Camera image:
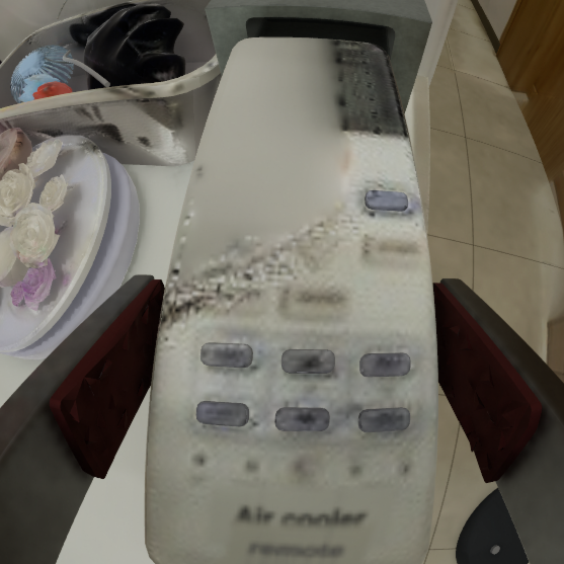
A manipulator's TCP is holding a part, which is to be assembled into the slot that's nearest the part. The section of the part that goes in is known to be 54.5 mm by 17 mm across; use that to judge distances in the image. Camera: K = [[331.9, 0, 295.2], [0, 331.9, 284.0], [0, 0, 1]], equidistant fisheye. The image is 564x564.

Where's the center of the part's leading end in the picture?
(310, 53)

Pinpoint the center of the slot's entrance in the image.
(319, 38)

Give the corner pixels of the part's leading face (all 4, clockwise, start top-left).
(243, 36), (379, 42), (371, 75), (247, 70)

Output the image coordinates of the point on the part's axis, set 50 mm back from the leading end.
(306, 149)

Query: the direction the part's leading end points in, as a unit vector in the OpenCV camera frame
[0.05, -0.95, 0.32]

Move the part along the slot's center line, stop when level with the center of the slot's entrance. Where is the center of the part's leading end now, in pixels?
(313, 41)

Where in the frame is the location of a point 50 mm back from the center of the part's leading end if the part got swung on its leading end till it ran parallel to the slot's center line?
(290, 152)

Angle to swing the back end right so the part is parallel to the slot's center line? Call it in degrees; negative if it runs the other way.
-4.8

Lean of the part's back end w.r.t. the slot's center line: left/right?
Right

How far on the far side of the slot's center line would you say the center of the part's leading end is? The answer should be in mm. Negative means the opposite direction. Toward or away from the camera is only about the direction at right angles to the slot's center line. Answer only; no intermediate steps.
2

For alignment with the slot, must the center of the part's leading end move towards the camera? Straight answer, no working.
Yes

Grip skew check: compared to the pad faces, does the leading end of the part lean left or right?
Right

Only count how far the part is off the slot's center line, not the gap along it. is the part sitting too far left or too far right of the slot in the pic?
too far left

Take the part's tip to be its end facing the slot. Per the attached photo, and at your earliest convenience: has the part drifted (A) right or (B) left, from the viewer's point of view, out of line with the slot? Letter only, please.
B

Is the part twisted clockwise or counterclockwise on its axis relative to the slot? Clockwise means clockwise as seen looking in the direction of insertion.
Clockwise

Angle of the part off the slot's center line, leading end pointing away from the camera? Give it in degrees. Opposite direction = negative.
2.6

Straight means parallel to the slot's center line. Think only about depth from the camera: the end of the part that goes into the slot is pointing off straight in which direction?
Away from the camera
